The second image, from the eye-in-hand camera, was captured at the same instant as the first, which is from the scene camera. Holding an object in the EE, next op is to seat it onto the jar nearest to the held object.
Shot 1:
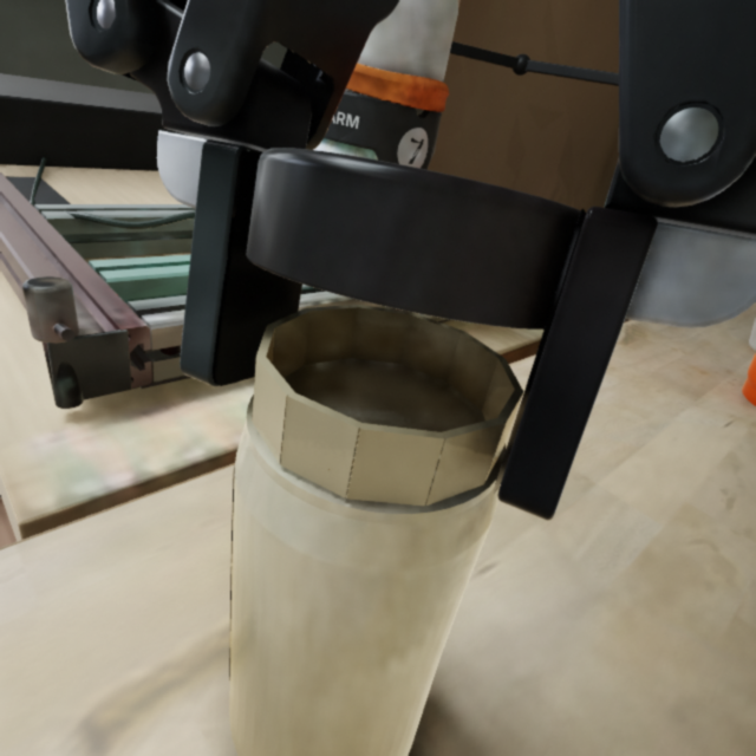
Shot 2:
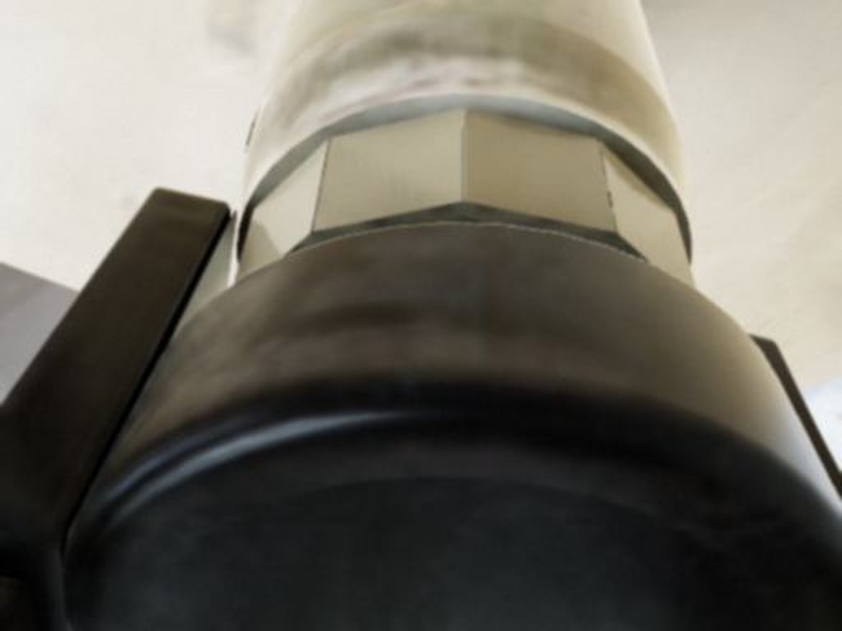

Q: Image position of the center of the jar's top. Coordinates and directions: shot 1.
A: [391, 357]
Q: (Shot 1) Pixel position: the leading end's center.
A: [406, 288]
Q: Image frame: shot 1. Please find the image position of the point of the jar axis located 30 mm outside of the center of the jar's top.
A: [432, 161]
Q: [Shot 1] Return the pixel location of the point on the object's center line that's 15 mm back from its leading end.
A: [429, 188]
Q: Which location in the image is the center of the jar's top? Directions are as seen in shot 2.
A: [458, 385]
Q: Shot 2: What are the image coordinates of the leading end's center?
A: [456, 487]
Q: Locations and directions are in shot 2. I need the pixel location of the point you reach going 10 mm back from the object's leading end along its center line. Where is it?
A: [455, 604]
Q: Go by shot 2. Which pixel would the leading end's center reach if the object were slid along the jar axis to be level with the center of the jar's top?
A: [457, 371]
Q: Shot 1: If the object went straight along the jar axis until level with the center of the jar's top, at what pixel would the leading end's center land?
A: [392, 352]
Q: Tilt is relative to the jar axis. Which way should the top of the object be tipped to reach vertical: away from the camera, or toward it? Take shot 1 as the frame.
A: toward
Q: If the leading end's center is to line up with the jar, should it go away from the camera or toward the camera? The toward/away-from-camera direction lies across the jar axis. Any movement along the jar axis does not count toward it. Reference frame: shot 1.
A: Toward
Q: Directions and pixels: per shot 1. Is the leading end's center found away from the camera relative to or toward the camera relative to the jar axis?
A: Away
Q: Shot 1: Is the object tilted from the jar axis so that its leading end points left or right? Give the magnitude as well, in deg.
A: Left, 1°
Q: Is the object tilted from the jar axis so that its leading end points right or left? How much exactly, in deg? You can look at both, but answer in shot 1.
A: Left, 1°
